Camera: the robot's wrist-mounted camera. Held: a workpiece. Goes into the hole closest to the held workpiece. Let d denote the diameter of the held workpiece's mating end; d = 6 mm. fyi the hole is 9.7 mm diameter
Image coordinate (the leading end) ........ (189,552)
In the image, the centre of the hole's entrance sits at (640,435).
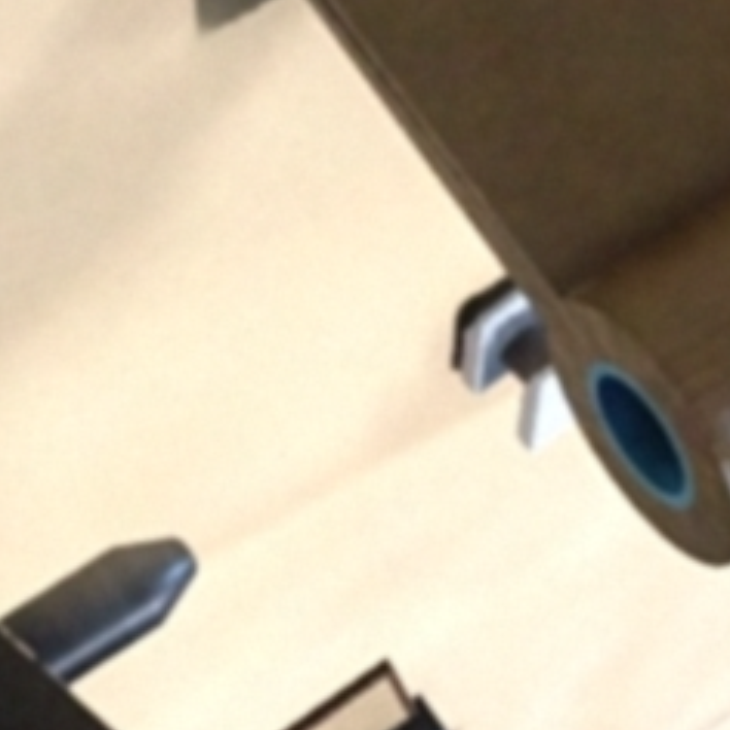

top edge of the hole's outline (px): (601,375)
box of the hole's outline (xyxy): [596, 374, 685, 496]
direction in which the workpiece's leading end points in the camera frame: [0.83, -0.52, 0.21]
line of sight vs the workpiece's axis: 80 degrees
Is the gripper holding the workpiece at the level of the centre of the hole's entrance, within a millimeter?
no
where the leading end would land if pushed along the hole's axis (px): (590,304)
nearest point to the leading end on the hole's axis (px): (253,680)
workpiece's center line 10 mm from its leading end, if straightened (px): (55,635)
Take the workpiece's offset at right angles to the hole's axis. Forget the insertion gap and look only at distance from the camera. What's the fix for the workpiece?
Move it away from the camera.
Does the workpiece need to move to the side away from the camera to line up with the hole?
Yes
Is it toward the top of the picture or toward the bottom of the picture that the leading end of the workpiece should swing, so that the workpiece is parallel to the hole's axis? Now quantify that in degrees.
down, 1 degree
